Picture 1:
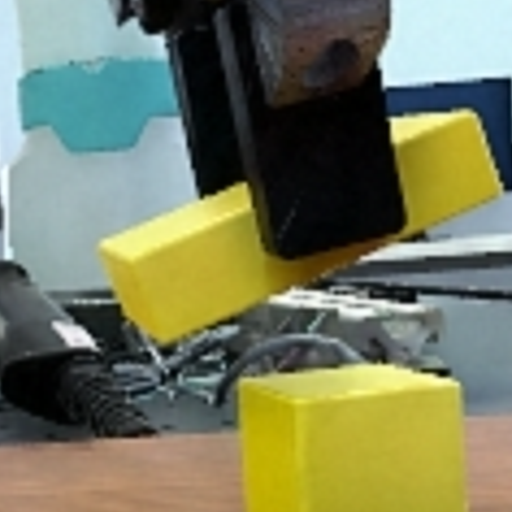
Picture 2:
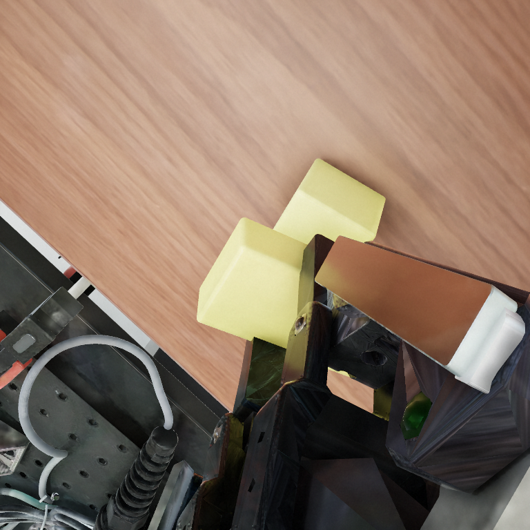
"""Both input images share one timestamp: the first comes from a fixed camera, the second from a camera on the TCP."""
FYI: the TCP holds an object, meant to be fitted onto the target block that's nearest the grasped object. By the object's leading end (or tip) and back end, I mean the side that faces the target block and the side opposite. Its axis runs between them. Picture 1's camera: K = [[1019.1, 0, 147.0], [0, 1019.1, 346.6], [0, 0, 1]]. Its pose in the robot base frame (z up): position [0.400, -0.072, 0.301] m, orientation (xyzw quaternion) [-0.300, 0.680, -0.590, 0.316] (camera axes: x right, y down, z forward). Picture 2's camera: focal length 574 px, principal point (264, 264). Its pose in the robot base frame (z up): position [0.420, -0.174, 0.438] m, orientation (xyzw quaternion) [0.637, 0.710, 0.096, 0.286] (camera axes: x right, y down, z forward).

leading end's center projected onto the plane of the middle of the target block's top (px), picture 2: (322, 257)
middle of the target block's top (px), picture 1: (342, 378)
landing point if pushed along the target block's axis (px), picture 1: (312, 379)
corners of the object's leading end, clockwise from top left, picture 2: (242, 214), (418, 291), (365, 352), (198, 288)
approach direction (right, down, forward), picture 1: [0.08, 0.99, 0.11]

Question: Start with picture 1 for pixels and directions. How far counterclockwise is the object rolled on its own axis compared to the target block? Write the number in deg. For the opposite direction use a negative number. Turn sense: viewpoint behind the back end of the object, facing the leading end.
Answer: -2
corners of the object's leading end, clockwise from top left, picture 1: (125, 320), (421, 190), (507, 195), (163, 348)
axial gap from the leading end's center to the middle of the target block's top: 20.1 mm
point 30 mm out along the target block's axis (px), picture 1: (332, 199)
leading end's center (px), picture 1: (305, 261)

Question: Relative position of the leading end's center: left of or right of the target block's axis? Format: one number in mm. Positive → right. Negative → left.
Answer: -5.1

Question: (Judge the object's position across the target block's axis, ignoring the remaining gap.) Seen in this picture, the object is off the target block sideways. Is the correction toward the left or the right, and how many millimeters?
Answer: Toward the right, 5.1 mm
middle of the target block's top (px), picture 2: (315, 244)
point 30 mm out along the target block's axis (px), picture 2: (293, 294)

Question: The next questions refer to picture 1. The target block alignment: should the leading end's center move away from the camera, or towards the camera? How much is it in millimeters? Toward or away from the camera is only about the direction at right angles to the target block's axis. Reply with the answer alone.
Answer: 0.7 mm towards

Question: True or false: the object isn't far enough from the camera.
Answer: False
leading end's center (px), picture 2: (309, 289)

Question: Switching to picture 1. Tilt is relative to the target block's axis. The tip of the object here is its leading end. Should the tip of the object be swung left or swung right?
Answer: It should be swung left.

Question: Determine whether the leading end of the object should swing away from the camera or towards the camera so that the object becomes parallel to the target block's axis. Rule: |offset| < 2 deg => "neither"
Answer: towards

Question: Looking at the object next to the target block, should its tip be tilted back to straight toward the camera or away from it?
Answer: Its tip should be tilted back toward the camera.
